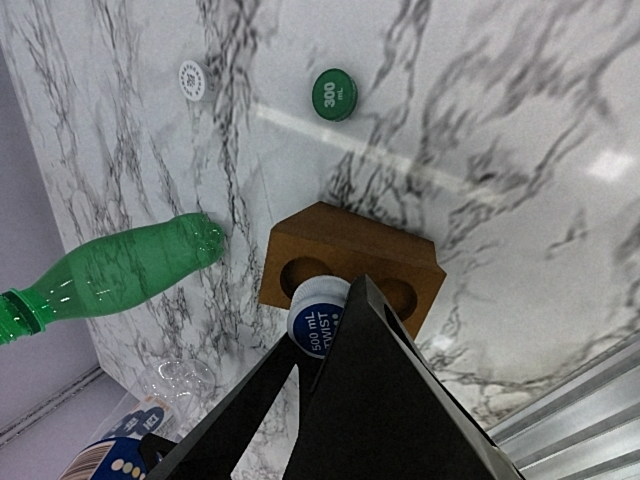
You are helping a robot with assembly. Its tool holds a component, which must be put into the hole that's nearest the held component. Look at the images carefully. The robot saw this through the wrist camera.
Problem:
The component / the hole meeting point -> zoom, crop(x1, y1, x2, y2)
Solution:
crop(270, 250, 420, 400)
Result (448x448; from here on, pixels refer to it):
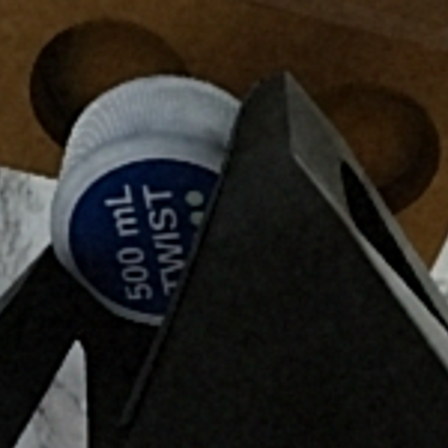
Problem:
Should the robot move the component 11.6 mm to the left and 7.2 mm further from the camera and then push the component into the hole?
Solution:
Yes. It's already straight, so go ahead.
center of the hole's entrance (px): (110, 94)
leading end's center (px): (168, 167)
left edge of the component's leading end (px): (66, 150)
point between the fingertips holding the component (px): (185, 193)
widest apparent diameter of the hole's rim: 164 px
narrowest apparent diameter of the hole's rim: 144 px
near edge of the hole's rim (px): (121, 20)
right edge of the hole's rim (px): (191, 108)
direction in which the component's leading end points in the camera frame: [0.06, -0.33, 0.94]
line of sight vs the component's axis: 36 deg
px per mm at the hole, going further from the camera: 4.5
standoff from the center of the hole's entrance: 30.4 mm
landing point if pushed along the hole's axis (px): (174, 71)
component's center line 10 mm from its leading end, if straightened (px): (165, 212)
